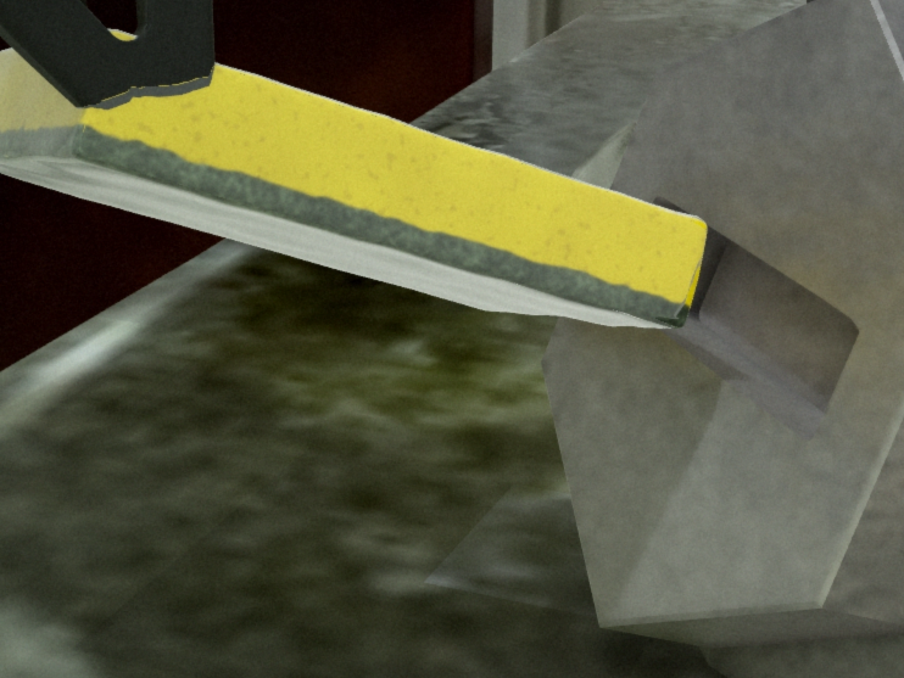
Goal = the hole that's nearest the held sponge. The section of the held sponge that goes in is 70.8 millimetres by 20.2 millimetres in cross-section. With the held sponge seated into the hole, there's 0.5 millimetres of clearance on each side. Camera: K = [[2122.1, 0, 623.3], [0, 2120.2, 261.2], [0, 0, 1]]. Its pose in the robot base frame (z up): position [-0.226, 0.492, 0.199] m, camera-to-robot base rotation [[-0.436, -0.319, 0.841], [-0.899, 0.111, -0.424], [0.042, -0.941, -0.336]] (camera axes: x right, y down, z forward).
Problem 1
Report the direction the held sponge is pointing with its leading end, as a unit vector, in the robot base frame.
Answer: [0.00, -0.93, -0.37]

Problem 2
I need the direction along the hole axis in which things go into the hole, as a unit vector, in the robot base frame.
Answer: [0.00, -0.93, -0.37]

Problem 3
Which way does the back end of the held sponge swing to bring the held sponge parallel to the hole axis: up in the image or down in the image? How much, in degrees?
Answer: 0 degrees

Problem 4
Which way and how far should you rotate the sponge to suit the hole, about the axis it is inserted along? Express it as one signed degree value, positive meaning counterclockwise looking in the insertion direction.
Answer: -17°

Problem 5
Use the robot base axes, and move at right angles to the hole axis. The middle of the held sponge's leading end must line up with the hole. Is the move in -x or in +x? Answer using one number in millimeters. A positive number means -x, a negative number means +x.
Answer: 25.9

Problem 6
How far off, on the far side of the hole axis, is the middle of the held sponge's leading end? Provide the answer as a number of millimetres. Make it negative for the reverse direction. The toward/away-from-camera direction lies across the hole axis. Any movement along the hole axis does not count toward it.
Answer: 26.3

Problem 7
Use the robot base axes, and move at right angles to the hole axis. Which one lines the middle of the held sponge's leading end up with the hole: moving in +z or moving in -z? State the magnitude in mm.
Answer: +z, 4.7 mm

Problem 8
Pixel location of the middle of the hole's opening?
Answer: [727, 309]

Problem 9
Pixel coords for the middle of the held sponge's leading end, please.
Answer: [594, 270]

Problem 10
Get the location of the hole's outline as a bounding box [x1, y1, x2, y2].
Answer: [614, 192, 863, 445]

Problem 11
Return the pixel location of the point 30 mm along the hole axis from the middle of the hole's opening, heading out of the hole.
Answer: [582, 266]

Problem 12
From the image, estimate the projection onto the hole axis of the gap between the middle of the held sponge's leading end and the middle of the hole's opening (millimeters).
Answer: 12.1 mm

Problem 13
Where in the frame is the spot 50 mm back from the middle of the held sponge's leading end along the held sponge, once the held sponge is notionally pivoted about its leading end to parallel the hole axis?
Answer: [346, 197]

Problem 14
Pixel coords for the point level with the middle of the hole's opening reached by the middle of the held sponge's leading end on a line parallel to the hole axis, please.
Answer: [649, 286]

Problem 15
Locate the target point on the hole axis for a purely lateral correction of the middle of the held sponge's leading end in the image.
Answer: [670, 292]
